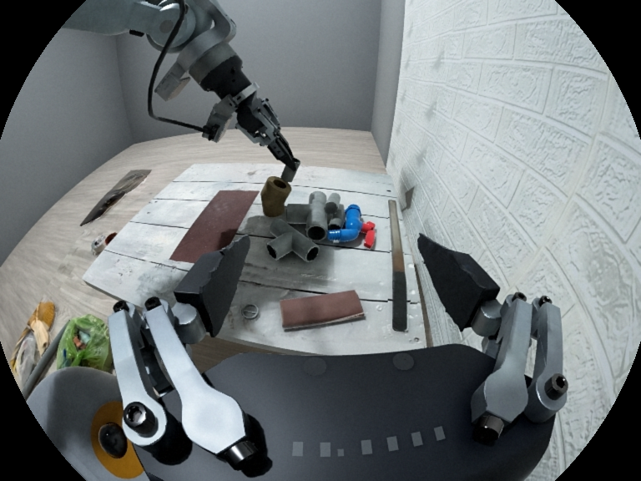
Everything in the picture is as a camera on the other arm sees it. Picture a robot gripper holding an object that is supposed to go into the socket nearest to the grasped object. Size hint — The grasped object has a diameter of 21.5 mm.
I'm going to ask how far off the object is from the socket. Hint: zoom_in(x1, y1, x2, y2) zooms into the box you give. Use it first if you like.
zoom_in(240, 130, 340, 230)
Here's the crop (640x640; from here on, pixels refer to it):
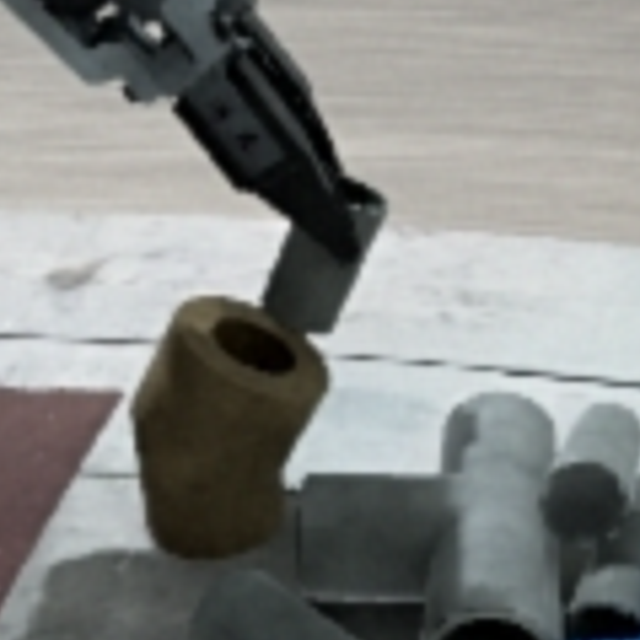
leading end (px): (296, 314)
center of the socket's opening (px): (254, 345)
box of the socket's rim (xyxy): [212, 317, 295, 375]
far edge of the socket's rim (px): (264, 327)
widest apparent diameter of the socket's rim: 92 px
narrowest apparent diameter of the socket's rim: 42 px
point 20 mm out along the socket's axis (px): (288, 284)
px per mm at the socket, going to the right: 3.8
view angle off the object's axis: 66 degrees
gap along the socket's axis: 7.6 mm
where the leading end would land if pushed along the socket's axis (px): (284, 336)
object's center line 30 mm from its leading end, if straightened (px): (348, 222)
